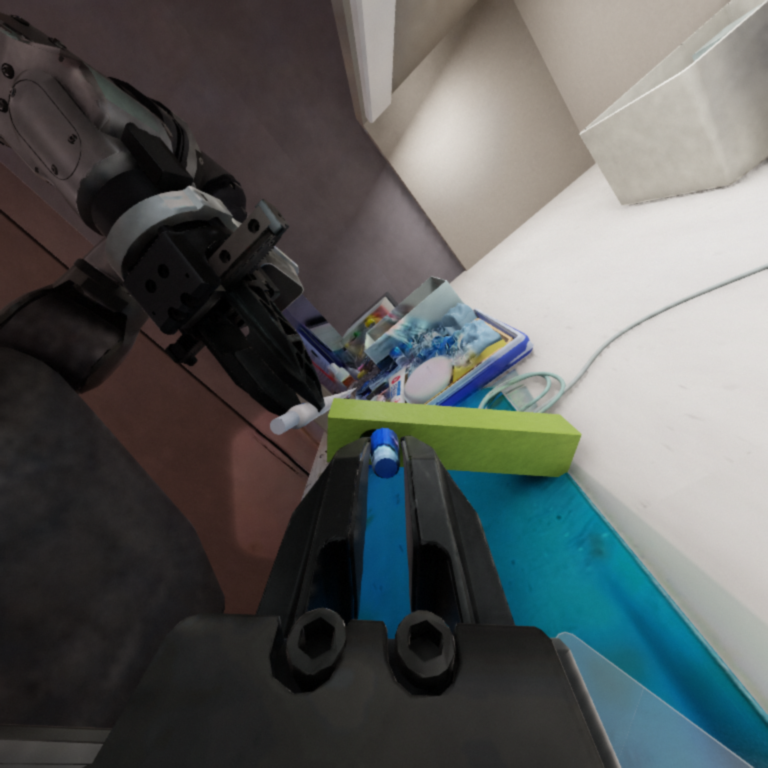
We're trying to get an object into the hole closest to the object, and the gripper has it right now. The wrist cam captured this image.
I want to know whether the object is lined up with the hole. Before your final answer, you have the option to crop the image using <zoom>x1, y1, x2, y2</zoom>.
<zoom>340, 390, 450, 500</zoom>
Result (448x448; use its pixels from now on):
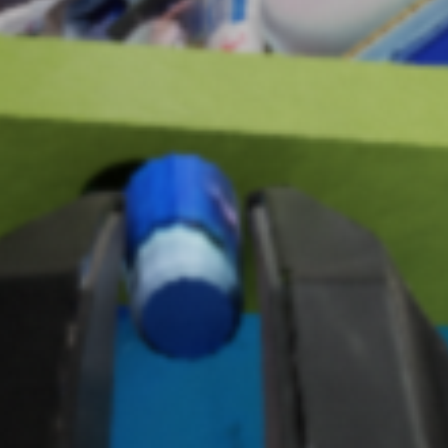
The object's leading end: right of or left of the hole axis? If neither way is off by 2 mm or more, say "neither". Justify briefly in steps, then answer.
Leading end at (178, 205), hole at (138, 214)
Gap along the axis ≈ 5.4 mm
Pushed straight in, it lands at (178, 175)
Its miss has a component of 39.2 px right
Scale that way ≈ 10.21 px/mm
Offset = 39.2 / 10.21 = 3.8 mm
Answer: right
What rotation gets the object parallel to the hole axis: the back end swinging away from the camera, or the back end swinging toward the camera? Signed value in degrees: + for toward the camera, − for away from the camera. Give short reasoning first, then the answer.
If it were straight, the object would be seen about 32° from end-on
It's seen about 27° from end-on
Its back end leans 32 - 27 = 5° toward the camera, so its leading end points away from the camera
Answer: -5
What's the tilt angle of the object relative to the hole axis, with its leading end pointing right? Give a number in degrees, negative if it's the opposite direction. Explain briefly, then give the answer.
Leading end at (178, 205)
10 mm back along its center line: (183, 259)
If it were straight, that would be at (179, 268)
The difference has a component of 3.5 px right
At about 11.63 px/mm, that's 3.5 / 11.63 = 0.3 mm
Its back end leans asin(0.3 / 10) = 2° that way, so its leading end points left
Answer: -2
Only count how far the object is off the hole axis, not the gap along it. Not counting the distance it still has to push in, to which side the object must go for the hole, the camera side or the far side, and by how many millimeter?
To the far side, 4.6 mm.
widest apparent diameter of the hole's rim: 128 px
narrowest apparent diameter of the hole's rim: 108 px
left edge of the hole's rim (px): (74, 214)
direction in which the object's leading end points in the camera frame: [-0.04, -0.29, 0.96]
